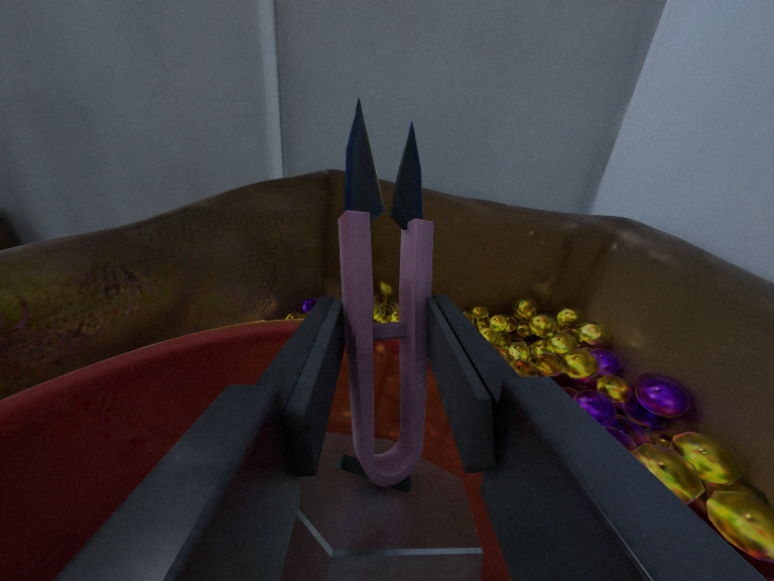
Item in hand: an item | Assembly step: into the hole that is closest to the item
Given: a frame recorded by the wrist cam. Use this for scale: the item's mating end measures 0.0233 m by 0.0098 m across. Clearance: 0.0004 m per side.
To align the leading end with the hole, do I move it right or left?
left
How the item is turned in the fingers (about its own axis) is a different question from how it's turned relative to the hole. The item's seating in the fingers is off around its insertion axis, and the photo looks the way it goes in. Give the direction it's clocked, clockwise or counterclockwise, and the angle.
counterclockwise, 22.3°
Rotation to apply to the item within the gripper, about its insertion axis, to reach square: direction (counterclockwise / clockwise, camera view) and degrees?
clockwise, 22.3°
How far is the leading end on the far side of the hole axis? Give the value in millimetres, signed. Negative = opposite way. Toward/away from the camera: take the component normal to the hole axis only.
-2.7
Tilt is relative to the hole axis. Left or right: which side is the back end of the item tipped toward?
Left
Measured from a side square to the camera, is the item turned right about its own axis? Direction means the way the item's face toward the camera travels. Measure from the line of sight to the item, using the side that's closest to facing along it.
yes
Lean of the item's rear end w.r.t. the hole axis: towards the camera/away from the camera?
towards
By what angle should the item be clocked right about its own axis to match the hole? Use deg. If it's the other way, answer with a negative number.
-35.7
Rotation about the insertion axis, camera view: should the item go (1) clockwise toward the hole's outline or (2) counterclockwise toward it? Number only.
1
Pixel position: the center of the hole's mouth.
(373, 471)
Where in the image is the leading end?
(388, 473)
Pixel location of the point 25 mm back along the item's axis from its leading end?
(387, 391)
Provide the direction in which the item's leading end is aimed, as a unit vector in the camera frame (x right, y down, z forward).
[0.01, 1.00, 0.01]
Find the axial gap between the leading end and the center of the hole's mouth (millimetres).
1.8
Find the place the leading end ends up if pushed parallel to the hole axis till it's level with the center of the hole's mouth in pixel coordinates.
(387, 480)
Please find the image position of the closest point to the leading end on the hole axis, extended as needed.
(374, 465)
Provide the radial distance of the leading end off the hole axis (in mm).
5.4
